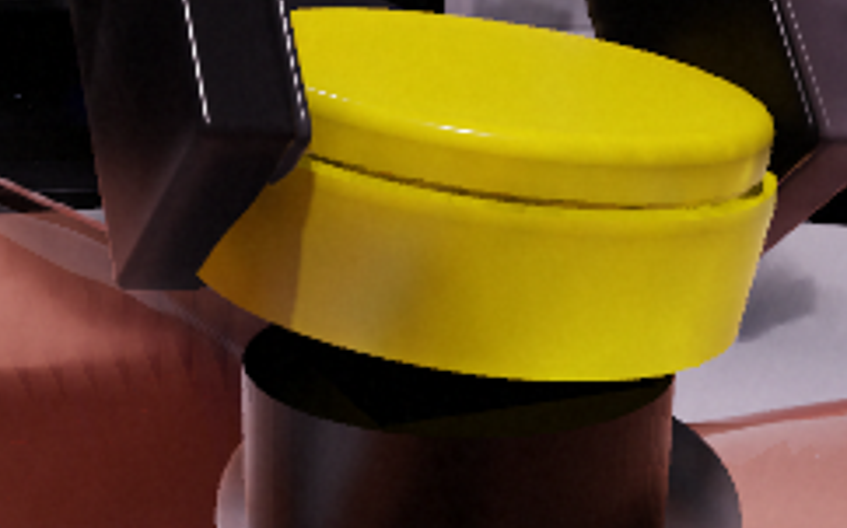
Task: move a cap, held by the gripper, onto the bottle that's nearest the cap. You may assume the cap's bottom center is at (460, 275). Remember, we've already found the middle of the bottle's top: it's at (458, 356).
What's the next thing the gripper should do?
Tilt the cap's rear end 7.5 deg left, pivoting on its bottom. Then push it straight on.
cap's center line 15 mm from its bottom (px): (494, 67)
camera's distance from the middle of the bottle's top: 13.5 cm
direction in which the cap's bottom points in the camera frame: [-0.13, 0.91, 0.39]
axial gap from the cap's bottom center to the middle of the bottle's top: 6.1 mm
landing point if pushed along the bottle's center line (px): (458, 355)
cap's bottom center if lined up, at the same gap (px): (460, 276)
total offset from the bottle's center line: 0.2 mm
